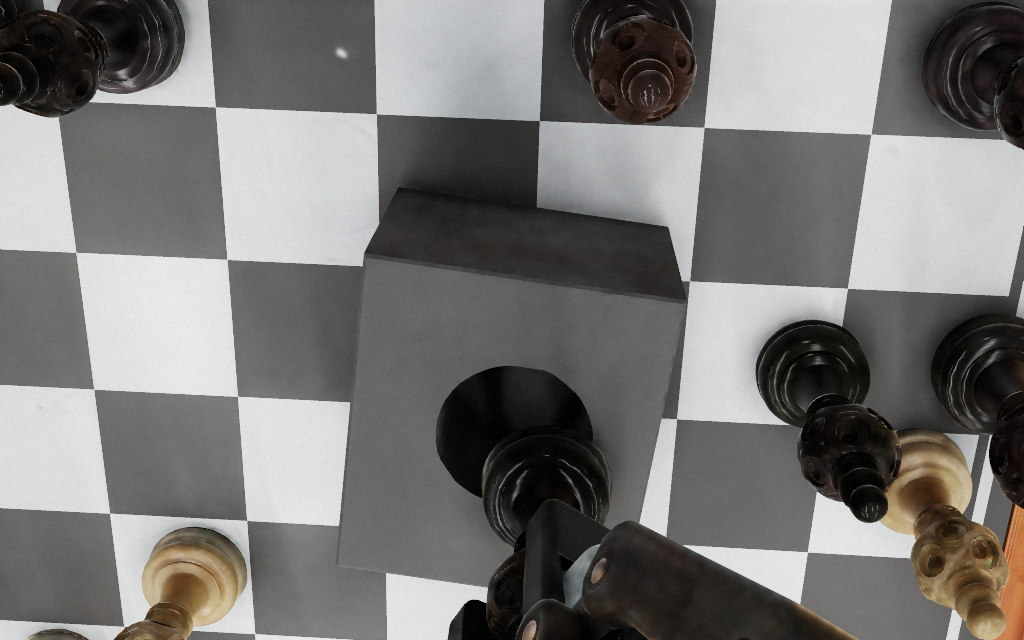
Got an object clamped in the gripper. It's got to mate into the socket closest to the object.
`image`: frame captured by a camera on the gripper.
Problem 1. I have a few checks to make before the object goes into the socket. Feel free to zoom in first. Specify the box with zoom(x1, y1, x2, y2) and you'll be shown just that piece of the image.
zoom(360, 280, 720, 640)
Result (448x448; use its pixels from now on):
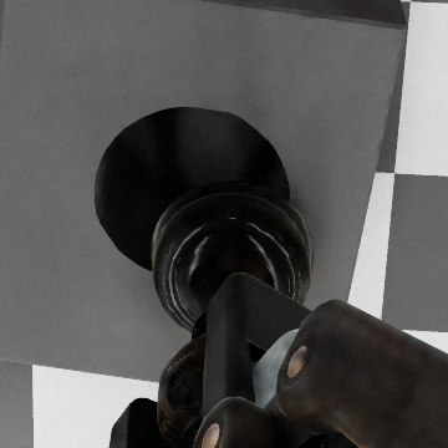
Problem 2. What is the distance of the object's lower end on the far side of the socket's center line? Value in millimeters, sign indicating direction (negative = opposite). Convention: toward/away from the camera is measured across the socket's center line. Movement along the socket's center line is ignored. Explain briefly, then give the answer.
Leading end at [233, 250], socket at [192, 196]
Gap along the axis ≈ 3.7 mm
Pushed straight in, it lands at [233, 240]
Its miss has a component of 40.8 px to the far side
Scale that way ≈ 4.94 px/mm
Offset = 40.8 / 4.94 = 8.3 mm
Answer: +8.3
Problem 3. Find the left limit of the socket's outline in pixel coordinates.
[93, 188]
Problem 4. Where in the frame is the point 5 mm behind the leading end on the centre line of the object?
[232, 265]
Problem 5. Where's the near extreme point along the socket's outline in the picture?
[198, 106]
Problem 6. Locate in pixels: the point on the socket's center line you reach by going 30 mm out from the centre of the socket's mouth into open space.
[183, 287]
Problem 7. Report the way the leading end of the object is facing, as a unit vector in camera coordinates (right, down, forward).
[0.06, -0.38, 0.92]
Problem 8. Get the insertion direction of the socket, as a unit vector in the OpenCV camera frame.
[0.05, -0.38, 0.92]
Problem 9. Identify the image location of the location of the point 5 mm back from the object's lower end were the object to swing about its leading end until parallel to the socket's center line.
[232, 265]
